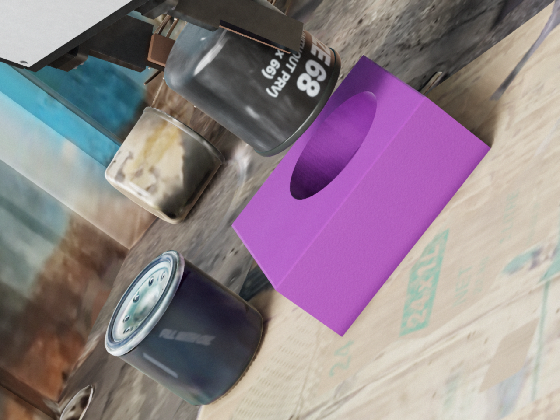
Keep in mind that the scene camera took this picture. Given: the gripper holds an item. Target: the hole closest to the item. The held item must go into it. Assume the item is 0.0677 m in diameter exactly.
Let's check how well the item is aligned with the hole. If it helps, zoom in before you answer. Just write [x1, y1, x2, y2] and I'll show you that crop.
[150, 0, 450, 300]
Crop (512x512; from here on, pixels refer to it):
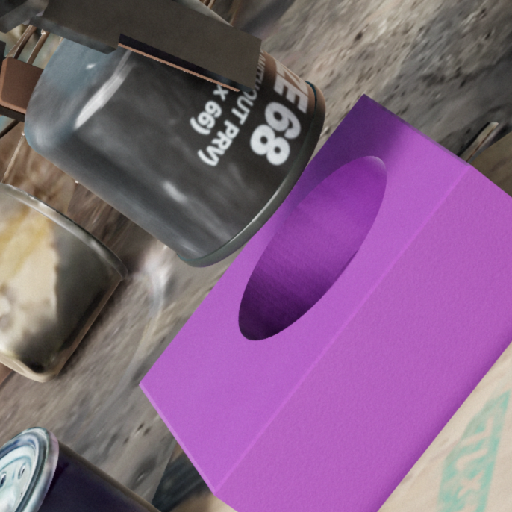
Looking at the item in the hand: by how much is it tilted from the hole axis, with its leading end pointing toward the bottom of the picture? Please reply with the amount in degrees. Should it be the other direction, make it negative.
-1
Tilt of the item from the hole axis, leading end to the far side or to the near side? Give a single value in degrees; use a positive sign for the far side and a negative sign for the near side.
2
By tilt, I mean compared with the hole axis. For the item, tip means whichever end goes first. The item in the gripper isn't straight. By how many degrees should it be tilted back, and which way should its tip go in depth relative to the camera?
2°, tip toward the camera
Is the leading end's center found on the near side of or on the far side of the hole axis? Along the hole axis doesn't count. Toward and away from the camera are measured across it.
Far side
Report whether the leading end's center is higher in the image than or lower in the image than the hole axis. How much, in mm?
Higher, 6.6 mm
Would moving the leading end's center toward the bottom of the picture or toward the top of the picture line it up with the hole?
Down
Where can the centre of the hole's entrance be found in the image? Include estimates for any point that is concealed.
(311, 247)
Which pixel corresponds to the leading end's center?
(256, 179)
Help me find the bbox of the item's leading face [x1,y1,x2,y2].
[186, 90, 329, 269]
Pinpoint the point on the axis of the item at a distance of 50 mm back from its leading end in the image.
(132, 86)
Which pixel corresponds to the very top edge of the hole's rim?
(379, 158)
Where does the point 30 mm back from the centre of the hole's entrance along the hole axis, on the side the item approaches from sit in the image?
(238, 192)
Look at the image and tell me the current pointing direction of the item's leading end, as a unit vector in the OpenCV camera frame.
[0.76, 0.54, 0.37]
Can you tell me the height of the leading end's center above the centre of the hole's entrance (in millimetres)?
26.2 mm
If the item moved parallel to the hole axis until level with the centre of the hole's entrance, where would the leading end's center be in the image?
(320, 227)
